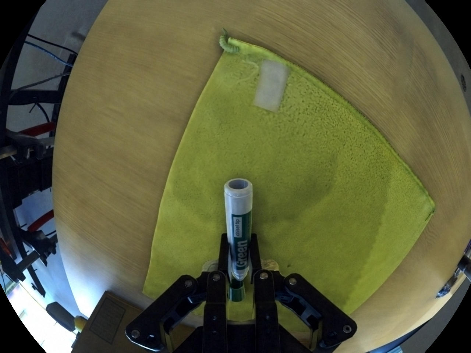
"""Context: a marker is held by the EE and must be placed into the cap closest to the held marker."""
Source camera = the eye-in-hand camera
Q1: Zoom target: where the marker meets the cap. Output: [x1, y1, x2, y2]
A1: [190, 220, 290, 320]
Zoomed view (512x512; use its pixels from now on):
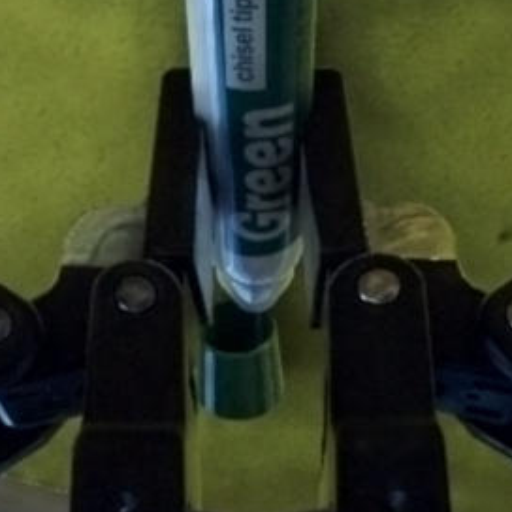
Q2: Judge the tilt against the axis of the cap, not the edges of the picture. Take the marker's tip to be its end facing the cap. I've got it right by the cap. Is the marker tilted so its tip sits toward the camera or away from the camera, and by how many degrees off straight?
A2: Tip away from the camera, 10°
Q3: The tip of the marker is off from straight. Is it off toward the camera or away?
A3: away
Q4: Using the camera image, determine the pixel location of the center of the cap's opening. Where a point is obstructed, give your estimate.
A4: (235, 326)
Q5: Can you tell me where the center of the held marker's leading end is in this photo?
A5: (255, 295)
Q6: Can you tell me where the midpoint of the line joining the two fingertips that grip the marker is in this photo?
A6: (252, 107)
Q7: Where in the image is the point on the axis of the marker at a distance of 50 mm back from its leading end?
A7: (253, 134)
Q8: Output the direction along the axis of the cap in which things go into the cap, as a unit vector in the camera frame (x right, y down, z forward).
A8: [0.03, 0.96, 0.29]
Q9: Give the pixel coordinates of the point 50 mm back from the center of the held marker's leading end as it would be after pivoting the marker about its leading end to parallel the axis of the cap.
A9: (248, 99)
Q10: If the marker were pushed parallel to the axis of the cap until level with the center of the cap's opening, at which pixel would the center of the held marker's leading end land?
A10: (256, 325)
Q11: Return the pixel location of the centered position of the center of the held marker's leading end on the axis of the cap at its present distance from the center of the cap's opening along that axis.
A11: (234, 295)
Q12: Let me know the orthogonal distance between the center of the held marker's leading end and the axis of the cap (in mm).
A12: 4 mm
